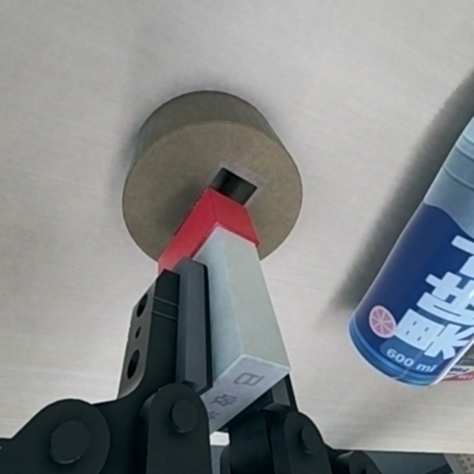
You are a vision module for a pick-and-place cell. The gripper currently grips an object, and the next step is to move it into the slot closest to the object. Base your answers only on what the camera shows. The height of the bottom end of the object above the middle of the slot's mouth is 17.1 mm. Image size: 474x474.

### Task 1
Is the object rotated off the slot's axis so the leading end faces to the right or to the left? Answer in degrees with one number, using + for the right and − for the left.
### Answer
-1

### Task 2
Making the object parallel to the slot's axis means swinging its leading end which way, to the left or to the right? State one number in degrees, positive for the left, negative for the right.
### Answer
-1

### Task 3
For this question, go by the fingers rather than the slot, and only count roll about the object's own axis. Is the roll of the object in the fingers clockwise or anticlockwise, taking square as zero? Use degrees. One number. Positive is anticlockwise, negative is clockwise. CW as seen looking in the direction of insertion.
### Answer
0

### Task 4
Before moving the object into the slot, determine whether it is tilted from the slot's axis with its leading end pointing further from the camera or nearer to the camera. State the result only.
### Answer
Further

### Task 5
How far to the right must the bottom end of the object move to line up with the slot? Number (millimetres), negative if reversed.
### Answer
7

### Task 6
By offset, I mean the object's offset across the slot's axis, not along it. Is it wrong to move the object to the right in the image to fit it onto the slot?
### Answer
No

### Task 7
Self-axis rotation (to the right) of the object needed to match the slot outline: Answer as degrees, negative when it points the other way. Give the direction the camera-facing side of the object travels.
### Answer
0

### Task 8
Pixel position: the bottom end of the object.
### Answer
(200, 236)

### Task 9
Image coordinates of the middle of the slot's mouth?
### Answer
(214, 212)

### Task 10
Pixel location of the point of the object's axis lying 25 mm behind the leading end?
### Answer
(207, 280)

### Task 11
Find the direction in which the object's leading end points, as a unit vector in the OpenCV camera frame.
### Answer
[-0.11, -0.61, 0.79]

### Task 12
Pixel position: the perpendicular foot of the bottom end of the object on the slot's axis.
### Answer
(218, 237)

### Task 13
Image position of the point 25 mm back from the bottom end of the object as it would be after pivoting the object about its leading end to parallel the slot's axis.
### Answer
(205, 283)

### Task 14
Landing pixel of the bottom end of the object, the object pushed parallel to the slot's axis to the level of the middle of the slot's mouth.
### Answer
(197, 211)
